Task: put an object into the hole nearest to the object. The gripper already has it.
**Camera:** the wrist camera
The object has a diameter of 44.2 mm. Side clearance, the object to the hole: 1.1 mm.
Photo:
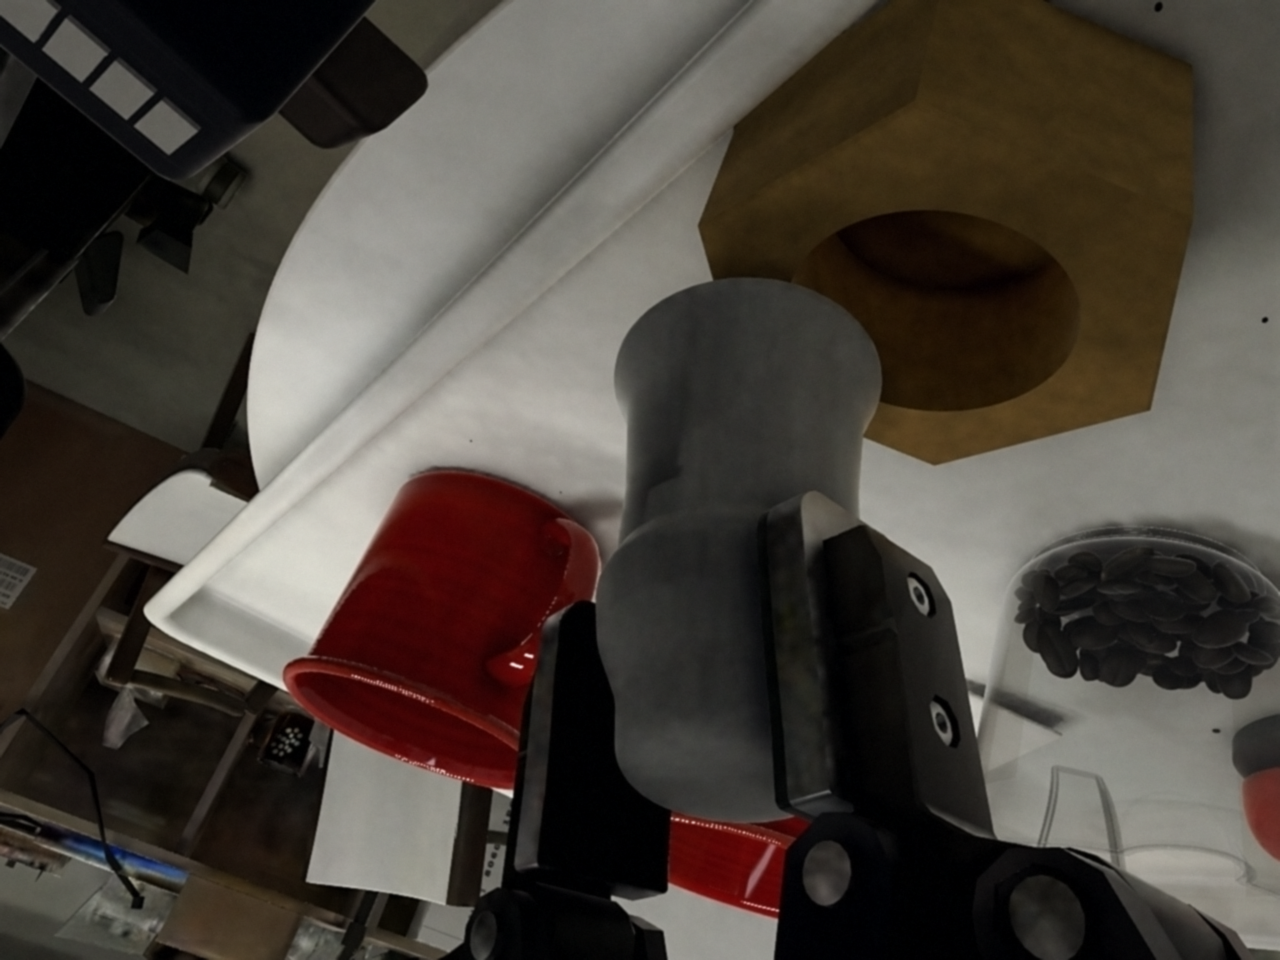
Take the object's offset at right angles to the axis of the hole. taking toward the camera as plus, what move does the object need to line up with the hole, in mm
+7.2 mm
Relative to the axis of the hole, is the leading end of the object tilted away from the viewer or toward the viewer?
Away
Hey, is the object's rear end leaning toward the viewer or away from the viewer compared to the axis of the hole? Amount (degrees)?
Toward, 8°
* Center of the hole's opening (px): [926, 322]
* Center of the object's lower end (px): [745, 380]
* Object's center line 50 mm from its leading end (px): [734, 638]
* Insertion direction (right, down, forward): [0.29, -0.81, 0.51]
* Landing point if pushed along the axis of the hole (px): [765, 317]
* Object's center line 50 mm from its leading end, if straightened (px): [663, 647]
